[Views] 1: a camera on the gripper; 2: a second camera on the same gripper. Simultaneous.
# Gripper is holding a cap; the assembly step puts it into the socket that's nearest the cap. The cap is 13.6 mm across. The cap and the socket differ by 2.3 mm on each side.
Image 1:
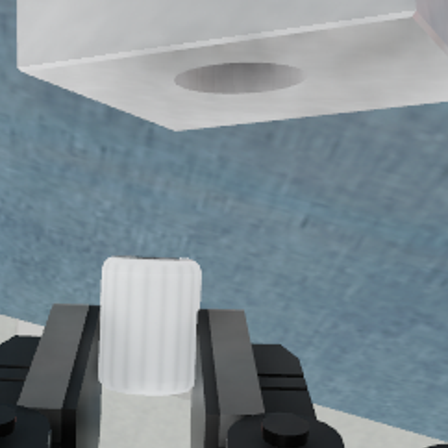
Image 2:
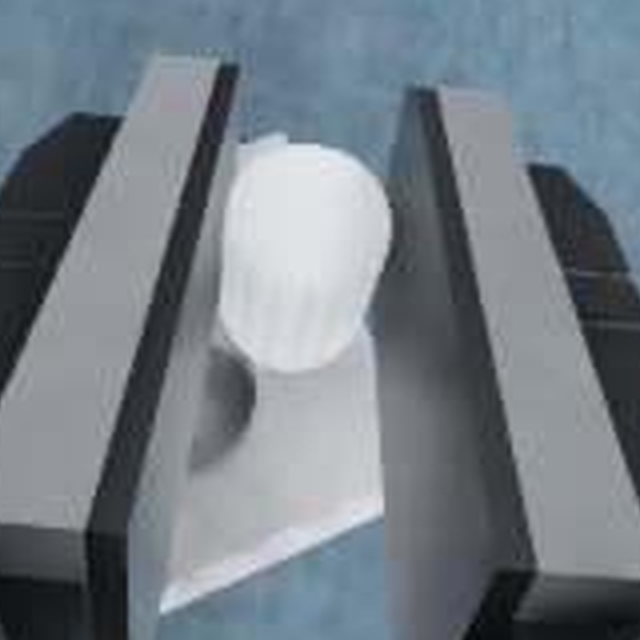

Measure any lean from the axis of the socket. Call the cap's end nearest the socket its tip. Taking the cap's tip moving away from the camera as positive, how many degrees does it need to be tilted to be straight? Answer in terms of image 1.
5.8°

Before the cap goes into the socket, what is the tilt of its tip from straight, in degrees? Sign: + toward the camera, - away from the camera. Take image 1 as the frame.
+5.8°
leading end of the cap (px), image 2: x=290, y=305
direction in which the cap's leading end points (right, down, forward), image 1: [0.04, -1.00, -0.01]

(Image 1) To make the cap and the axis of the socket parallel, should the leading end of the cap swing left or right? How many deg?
left, 3.9°

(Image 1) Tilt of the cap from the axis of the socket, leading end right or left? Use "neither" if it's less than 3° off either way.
right
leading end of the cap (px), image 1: x=152, y=257
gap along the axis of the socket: 24.3 mm
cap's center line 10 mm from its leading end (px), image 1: x=149, y=329
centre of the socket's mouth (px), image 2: x=179, y=391
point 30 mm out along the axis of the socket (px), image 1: x=246, y=295

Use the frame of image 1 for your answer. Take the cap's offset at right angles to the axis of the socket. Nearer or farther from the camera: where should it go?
nearer
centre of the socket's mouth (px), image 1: x=240, y=79
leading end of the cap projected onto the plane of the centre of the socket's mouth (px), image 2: x=287, y=372
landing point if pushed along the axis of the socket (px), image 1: x=148, y=85
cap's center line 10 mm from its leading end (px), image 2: x=300, y=256
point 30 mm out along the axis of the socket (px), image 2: x=144, y=306

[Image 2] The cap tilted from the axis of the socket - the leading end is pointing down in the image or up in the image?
down

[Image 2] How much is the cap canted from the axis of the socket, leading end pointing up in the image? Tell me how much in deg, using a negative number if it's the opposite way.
-5.6
